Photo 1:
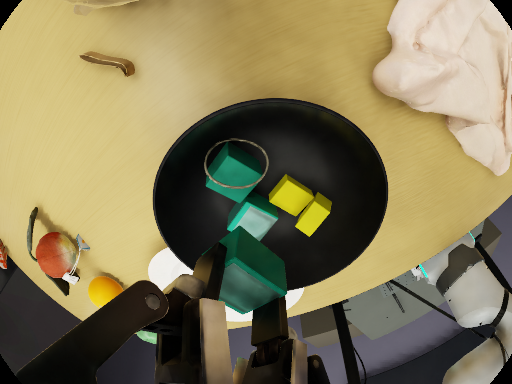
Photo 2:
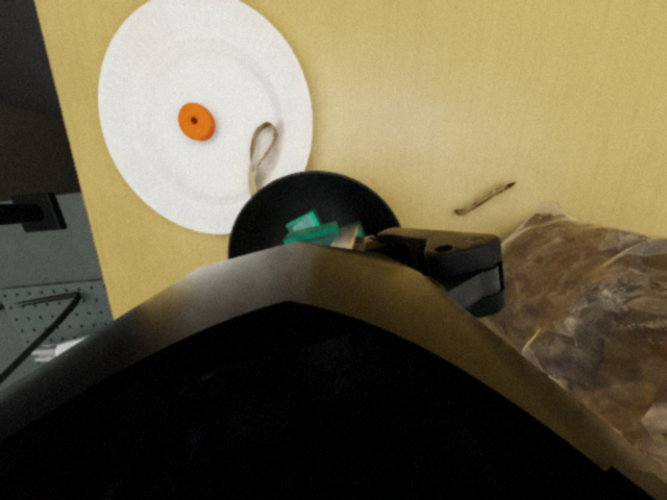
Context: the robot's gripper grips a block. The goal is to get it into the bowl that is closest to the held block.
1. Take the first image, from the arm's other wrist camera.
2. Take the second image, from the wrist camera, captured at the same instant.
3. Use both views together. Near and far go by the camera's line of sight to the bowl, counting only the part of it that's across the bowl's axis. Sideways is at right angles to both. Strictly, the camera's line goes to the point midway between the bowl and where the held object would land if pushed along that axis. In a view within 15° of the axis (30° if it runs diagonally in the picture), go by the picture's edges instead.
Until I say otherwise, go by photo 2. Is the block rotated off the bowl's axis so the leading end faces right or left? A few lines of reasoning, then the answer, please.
Leading end at [317, 247]
10 mm back along its center line: [317, 250]
If it were straight, that would be at [316, 250]
The difference has a component of 1.3 px right
At about 1.26 px/mm, that's 1.3 / 1.26 = 1.0 mm
Its tail end leans asin(1.0 / 10) = 6° that way, so its leading end points left
=> Left

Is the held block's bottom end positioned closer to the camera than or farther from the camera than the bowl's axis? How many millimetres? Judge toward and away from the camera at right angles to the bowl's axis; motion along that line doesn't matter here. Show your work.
Photo 2: leading end at [317, 247], bowl at [316, 265]
Photo 1: leading end at [242, 258], bowl at [274, 230]
Let g be the gap along the axis, d the offset away from photo 2's camera, and s the offset to the right in photo 2
s ≈ -5.3 mm
In photo 2 it looks -14.6 mm out along the axis: 0.33 g + 0.94 d + 0.04 s = -14.6
In photo 1 it looks 16.4 mm out along the axis: 0.68 g - 0.73 s = 16.4
Solving: g = 18.4 mm, d = -21.8 mm
=> 21.8 mm closer
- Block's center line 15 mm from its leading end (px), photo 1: [241, 275]
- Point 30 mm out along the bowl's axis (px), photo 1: [277, 264]
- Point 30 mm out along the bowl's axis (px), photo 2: [311, 277]
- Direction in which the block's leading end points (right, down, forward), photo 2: [-0.06, -0.26, 0.96]
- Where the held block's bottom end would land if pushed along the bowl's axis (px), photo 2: [319, 243]
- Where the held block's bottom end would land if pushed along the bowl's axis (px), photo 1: [244, 238]
